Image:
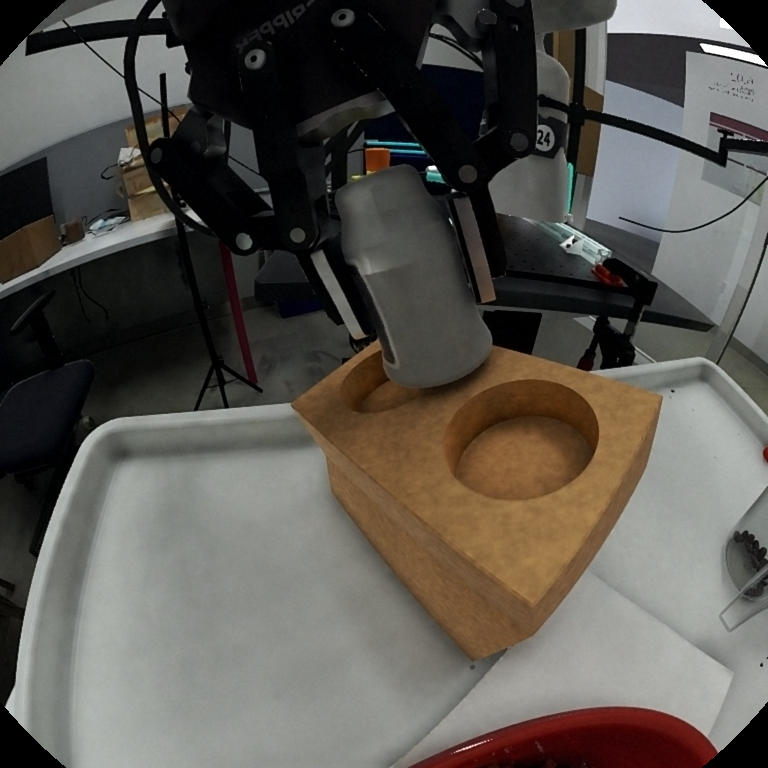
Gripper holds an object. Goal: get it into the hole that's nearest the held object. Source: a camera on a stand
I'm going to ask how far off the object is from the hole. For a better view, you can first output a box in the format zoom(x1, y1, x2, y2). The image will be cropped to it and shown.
zoom(300, 60, 670, 430)
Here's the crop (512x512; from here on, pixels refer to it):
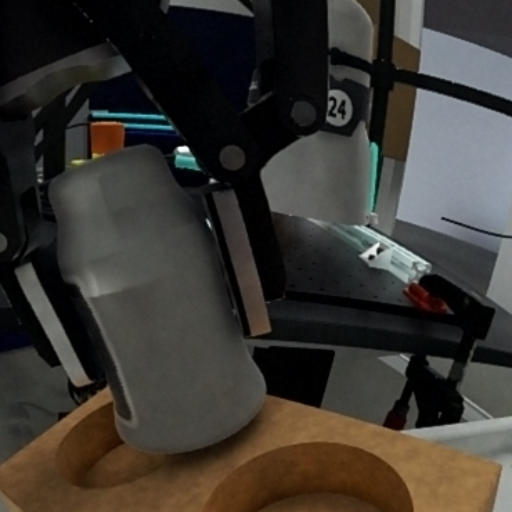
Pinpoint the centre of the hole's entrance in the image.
(124, 434)
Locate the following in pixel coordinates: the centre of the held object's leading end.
(190, 405)
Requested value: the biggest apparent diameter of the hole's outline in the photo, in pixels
155 px
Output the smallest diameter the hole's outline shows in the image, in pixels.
81 px
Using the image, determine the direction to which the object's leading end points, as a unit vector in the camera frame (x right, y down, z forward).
[0.35, 0.77, 0.53]
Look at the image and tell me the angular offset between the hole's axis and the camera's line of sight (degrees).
59°
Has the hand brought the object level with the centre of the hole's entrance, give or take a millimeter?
No
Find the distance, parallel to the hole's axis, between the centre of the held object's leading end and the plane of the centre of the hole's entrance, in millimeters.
4.4 mm
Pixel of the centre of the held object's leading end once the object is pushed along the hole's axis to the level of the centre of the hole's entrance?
(195, 417)
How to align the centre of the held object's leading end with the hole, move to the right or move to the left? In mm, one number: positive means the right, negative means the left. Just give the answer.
-21.2
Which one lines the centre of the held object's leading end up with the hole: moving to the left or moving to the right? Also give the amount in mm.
Left, 21.2 mm
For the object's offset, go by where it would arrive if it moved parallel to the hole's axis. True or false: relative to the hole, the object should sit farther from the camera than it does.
True
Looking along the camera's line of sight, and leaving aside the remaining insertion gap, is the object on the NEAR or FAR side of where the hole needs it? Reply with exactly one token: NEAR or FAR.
NEAR
